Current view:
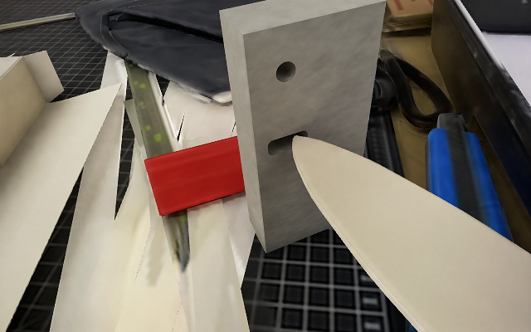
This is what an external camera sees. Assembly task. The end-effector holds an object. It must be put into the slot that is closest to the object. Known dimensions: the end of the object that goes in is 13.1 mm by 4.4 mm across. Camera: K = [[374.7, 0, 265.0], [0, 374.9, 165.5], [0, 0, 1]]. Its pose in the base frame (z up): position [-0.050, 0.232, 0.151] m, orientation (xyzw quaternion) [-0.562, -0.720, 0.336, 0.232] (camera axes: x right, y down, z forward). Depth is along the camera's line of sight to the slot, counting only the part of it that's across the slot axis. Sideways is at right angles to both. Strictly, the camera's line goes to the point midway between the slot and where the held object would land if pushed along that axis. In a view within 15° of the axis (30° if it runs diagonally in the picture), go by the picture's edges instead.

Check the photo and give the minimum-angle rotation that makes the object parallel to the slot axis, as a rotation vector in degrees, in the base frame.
[-8, 10, 1]
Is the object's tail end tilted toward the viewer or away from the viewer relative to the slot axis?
Toward
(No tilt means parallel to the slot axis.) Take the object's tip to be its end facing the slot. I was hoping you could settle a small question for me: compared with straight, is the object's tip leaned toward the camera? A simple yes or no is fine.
No
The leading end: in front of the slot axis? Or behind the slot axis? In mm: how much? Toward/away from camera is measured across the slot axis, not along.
In front, 0.7 mm
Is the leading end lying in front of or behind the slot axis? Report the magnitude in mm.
In front, 0.7 mm
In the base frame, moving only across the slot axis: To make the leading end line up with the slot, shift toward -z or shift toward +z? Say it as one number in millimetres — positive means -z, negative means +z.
1.8
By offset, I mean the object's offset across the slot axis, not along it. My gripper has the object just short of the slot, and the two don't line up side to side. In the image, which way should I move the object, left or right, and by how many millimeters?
Left, 2.5 mm
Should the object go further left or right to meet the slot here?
left
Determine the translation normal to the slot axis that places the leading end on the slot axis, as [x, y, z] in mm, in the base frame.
[1.2, -1.5, -1.8]
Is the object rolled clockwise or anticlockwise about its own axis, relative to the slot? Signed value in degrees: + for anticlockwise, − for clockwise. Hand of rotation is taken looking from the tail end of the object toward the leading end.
8.0
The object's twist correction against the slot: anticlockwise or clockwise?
The twist correction is clockwise.
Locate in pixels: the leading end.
(295, 139)
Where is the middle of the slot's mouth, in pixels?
(288, 143)
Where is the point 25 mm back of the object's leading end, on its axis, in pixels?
(331, 171)
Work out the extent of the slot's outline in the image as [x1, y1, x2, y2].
[267, 130, 307, 155]
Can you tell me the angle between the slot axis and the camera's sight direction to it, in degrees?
45.0°
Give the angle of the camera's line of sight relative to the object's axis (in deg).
33.7°
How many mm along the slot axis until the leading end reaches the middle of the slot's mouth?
1.6 mm
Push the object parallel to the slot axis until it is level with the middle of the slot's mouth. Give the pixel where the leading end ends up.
(293, 137)
